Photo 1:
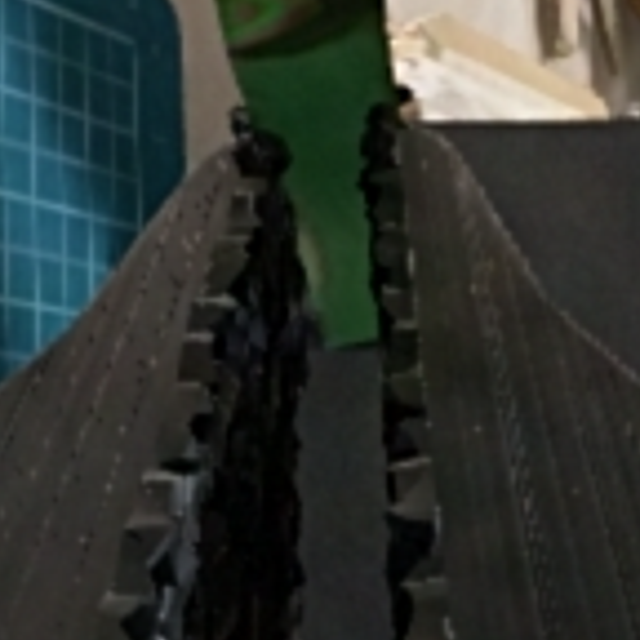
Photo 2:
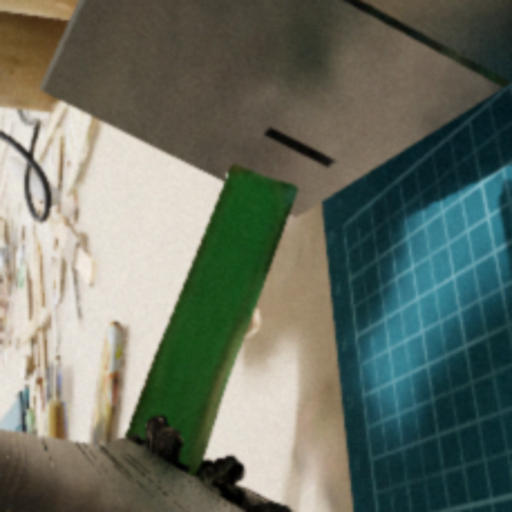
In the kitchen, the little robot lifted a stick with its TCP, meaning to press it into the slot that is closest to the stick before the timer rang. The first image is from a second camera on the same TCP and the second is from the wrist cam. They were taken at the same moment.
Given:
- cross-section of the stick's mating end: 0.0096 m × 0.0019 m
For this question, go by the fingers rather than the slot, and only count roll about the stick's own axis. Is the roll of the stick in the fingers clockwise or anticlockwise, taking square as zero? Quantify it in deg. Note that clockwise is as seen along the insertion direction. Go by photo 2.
anticlockwise, 9 deg
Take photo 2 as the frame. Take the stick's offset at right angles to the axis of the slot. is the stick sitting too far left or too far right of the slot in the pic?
too far left
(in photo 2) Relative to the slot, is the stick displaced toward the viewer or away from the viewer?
Toward the viewer
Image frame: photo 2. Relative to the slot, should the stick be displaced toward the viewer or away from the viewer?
Away from the viewer
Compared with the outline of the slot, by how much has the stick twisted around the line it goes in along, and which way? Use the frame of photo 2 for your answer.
Anticlockwise, 11°.
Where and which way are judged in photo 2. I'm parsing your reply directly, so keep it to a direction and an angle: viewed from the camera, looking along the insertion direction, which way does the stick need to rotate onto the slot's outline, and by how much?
clockwise 11°
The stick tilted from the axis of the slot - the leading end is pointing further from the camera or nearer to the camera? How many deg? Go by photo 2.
nearer, 1 deg
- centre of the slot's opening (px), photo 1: (338, 335)
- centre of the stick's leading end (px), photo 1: (373, 330)
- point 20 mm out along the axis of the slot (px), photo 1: (323, 279)
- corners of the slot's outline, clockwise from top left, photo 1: (284, 321), (393, 320), (393, 348), (283, 349)
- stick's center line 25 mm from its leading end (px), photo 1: (358, 250)
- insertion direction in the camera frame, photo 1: [0.05, 0.29, 0.96]
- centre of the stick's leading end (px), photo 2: (264, 175)
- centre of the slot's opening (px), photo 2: (299, 147)
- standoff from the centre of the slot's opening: 6.8 mm
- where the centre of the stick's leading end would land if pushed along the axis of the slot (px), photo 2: (280, 132)
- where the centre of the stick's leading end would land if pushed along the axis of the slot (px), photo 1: (376, 348)
